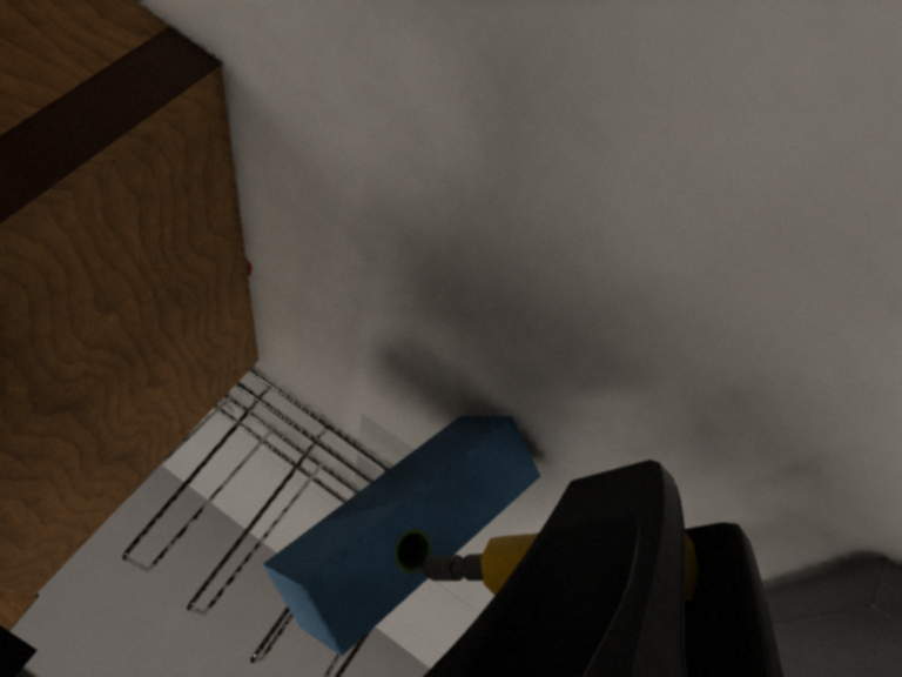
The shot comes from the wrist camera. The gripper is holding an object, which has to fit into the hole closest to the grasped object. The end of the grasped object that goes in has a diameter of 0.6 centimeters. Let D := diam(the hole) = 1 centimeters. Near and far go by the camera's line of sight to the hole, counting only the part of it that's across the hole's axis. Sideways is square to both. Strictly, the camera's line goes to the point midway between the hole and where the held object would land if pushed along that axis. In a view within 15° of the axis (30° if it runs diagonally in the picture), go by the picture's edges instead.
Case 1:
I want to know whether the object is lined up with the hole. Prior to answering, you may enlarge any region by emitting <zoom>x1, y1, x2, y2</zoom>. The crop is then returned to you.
<zoom>310, 430, 540, 660</zoom>
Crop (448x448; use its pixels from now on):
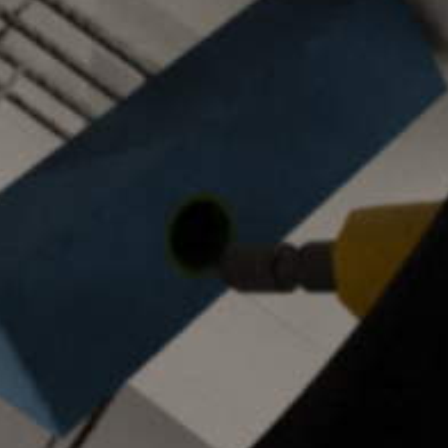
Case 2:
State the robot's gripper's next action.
Tilt the object's tail end 11.7 degrees down in the image, pivoting on its leading end. Shift the object 3.4 mm up in the image and 5.5 mm away from the camera. Then slide it straight in.
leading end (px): [221, 269]
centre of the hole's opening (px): [200, 235]
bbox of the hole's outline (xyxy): [171, 199, 229, 271]
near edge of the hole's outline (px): [172, 225]
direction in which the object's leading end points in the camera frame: [-0.63, 0.27, 0.73]
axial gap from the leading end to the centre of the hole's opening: 15.9 mm
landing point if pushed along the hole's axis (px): [162, 248]
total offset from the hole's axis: 6.5 mm
